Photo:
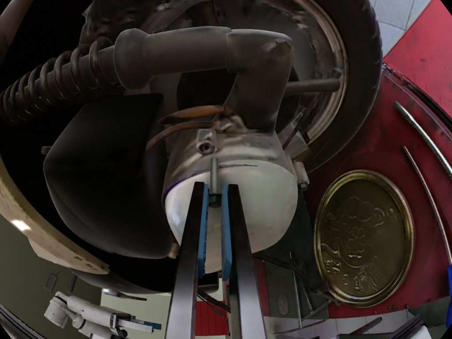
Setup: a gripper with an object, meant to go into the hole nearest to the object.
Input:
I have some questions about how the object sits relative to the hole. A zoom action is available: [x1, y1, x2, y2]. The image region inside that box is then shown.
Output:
[160, 120, 260, 220]
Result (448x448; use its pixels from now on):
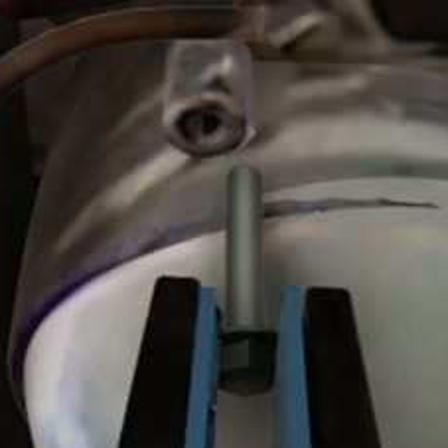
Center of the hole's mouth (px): (204, 129)
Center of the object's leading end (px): (244, 174)
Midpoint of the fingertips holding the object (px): (248, 342)
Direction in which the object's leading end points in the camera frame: [-0.04, -0.77, 0.64]
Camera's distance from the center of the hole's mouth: 14.5 cm
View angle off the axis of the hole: 44 degrees
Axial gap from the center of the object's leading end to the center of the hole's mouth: 0.007 m
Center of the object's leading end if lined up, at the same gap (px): (203, 157)
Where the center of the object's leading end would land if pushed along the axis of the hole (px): (243, 146)
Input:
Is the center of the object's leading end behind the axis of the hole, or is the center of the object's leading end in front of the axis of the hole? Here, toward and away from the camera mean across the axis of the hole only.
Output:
Behind
